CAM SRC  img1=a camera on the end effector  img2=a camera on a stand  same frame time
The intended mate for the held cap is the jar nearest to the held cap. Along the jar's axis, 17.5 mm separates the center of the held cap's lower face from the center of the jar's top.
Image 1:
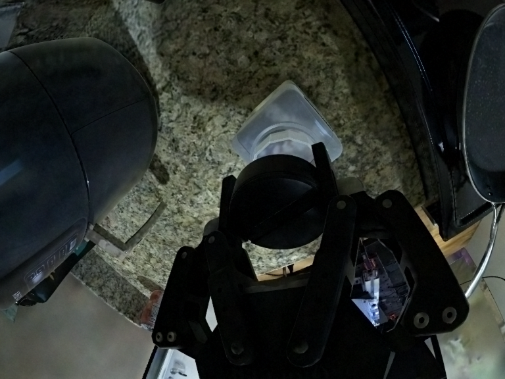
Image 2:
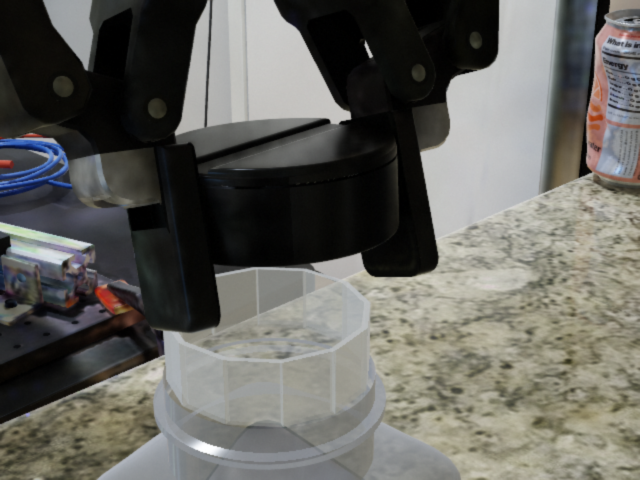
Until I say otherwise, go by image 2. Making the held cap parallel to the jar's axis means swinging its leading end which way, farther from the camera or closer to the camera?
Farther

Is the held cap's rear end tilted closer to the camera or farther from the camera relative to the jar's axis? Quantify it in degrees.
Farther, 7°

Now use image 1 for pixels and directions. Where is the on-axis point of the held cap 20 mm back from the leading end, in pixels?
(280, 218)

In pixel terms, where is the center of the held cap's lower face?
(280, 194)

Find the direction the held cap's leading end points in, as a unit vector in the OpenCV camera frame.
[0.10, -0.61, 0.78]

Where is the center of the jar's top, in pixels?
(287, 173)

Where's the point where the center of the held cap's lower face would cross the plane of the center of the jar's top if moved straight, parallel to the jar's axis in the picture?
(281, 179)

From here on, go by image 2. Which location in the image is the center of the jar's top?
(267, 310)

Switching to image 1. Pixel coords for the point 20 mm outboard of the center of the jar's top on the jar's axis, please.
(287, 189)

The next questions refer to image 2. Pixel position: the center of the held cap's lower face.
(280, 230)

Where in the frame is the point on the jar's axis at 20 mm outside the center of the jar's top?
(265, 228)

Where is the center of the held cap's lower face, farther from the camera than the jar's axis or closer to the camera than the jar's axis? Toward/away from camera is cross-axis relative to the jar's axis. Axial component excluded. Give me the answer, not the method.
Farther

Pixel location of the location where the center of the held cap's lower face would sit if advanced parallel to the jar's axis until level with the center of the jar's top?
(281, 299)

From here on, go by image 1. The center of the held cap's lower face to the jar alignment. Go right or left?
Right

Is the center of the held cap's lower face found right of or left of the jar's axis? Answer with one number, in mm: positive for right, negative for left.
-3.9
